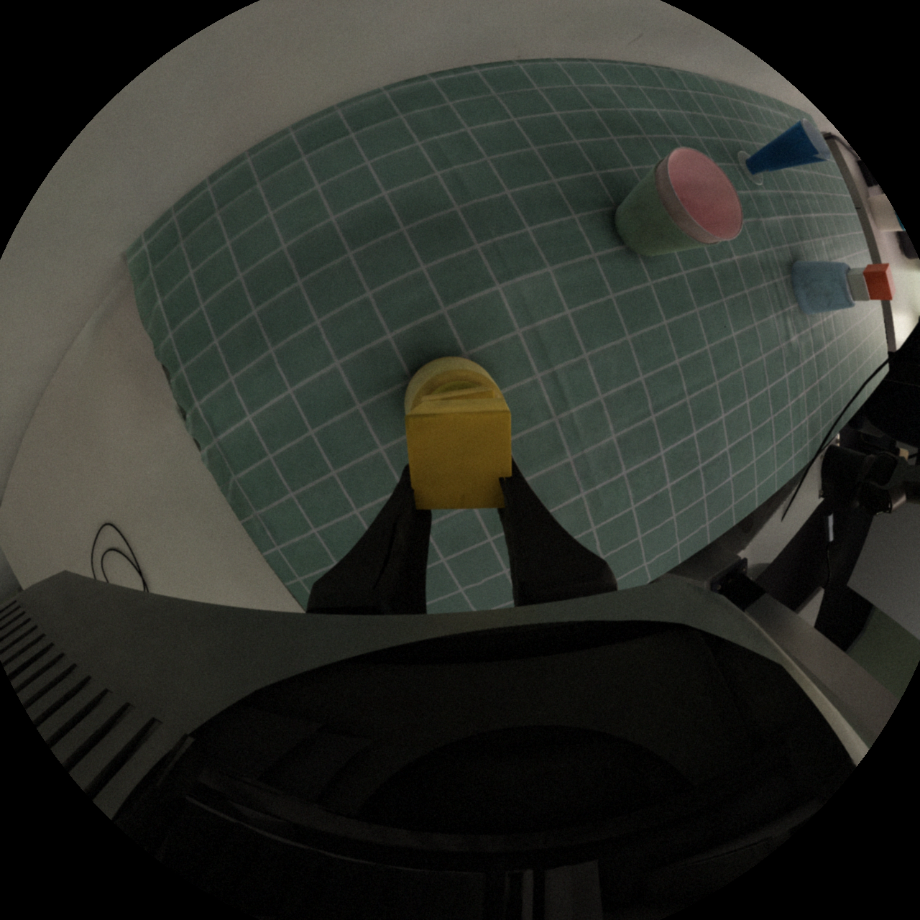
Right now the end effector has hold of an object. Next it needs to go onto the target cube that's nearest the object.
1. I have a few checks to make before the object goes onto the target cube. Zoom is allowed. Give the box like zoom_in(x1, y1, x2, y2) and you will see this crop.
zoom_in(410, 370, 550, 510)
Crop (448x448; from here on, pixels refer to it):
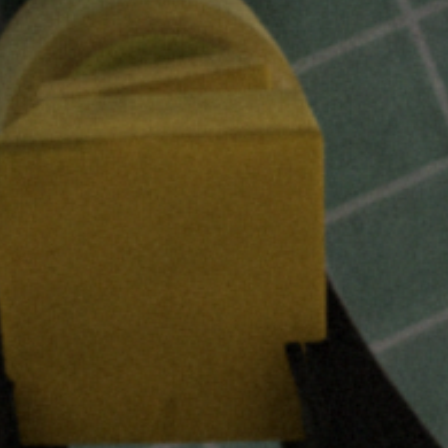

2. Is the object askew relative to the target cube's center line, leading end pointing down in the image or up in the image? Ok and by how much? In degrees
up, 2°

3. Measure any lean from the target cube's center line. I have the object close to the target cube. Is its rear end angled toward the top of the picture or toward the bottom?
Bottom

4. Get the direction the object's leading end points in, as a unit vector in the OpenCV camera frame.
[0.07, -0.30, 0.95]

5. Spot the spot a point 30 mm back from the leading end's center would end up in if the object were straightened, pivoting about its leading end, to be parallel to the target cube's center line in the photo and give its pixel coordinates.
(201, 275)

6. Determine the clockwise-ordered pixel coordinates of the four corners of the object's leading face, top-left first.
(39, 99), (302, 88), (307, 335), (59, 341)

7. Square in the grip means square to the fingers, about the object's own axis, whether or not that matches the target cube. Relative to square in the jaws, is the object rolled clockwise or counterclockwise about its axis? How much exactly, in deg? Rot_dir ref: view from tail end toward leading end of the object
clockwise, 5°

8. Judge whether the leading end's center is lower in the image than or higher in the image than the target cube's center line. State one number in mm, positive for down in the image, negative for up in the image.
1

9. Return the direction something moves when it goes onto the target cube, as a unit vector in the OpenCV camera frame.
[-0.07, -0.26, 0.96]

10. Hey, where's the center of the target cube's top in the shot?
(169, 197)

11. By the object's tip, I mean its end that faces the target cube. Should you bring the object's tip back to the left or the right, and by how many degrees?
The left, 8°

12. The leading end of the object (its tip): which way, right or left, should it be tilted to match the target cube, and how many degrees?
Left, 8°

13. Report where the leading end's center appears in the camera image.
(176, 219)

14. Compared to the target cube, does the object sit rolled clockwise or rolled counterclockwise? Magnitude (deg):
clockwise, 6°

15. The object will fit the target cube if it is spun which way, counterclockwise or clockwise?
counterclockwise

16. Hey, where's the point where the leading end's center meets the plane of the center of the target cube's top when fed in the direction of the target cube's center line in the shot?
(168, 200)
